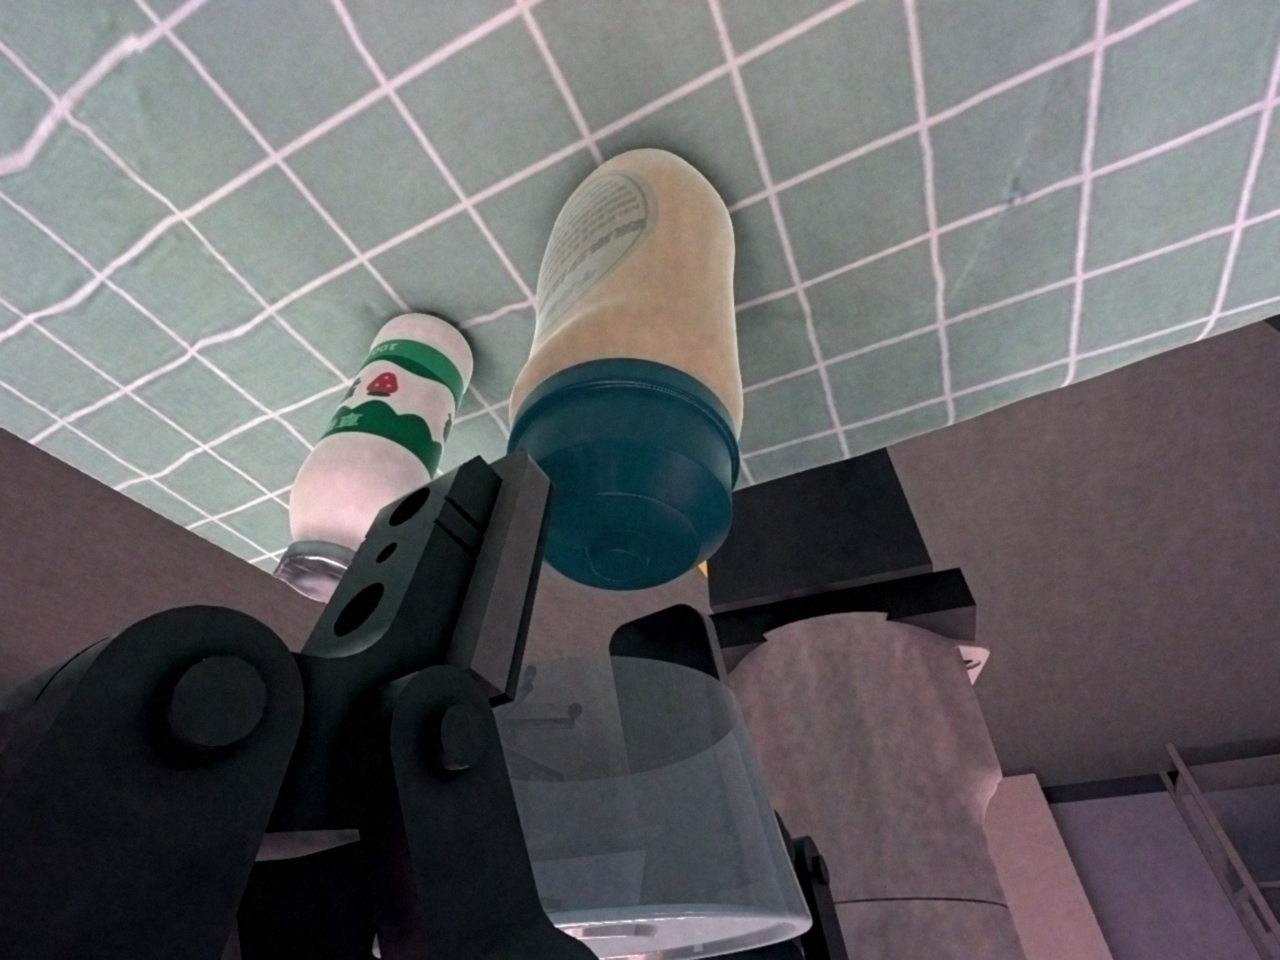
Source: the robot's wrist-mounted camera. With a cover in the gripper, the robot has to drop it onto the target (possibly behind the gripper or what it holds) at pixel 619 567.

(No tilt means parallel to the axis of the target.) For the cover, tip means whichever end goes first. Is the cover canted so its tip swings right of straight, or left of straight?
Left

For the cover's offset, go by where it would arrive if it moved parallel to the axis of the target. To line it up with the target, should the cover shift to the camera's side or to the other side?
the camera's side

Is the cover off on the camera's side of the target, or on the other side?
the other side

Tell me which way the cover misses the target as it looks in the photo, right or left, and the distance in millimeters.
Left, 4.3 millimeters
